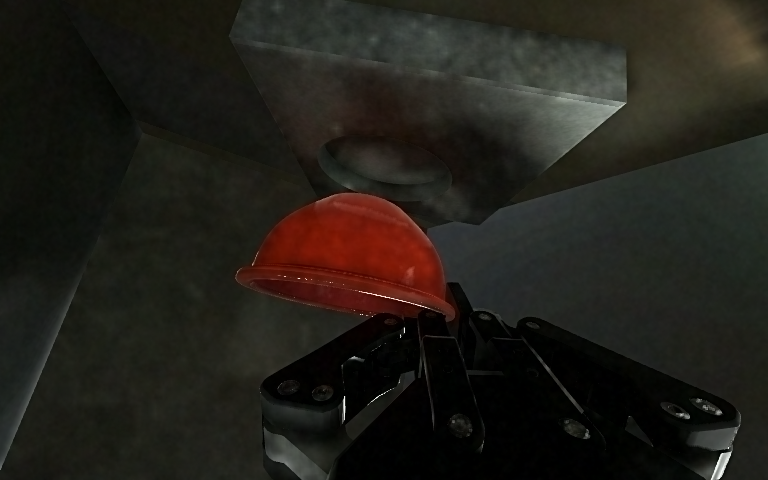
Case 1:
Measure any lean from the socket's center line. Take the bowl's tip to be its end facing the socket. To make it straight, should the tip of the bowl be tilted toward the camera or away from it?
The tip should be tilted 6.0° toward the camera.

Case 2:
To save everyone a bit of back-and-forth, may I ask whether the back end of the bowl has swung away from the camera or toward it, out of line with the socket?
Toward

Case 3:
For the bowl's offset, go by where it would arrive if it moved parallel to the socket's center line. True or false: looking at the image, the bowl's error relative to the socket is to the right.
False

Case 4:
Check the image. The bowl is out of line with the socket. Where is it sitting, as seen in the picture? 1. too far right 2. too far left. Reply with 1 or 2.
2
